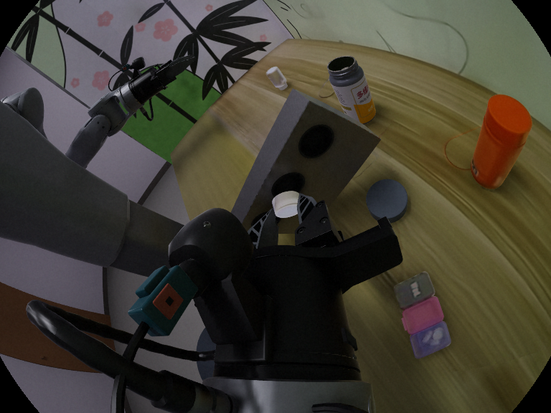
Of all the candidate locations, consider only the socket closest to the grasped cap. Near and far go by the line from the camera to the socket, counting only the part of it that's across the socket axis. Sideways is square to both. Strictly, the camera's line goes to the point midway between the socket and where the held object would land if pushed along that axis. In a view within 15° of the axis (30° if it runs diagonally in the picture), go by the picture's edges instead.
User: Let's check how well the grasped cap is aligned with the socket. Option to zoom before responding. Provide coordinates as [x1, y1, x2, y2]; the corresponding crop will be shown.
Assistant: [240, 150, 340, 250]
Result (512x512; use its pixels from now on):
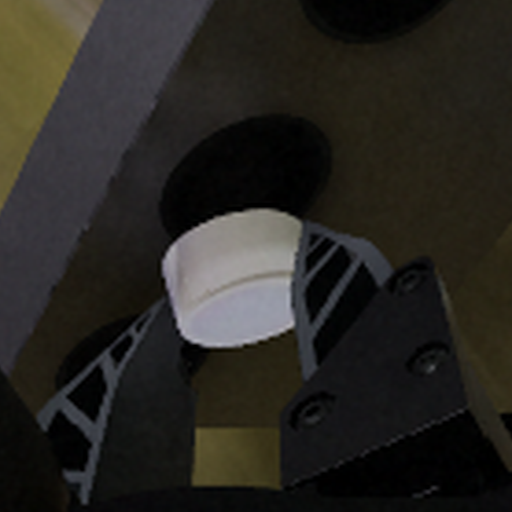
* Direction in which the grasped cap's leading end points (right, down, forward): [-0.24, -0.86, 0.46]
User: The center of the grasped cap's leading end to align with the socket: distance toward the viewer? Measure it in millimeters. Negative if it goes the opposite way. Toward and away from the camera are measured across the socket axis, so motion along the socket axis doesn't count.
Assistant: 7.7
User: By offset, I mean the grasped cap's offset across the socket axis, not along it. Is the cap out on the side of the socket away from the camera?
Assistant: Yes
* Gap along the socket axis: 5.1 mm
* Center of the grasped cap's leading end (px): (233, 248)
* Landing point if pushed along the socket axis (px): (223, 229)
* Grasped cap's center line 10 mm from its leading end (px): (247, 294)
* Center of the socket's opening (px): (248, 186)
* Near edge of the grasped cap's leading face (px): (211, 216)
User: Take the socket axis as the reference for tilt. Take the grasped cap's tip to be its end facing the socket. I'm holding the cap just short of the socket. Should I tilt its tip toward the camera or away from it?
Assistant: Away from the camera.
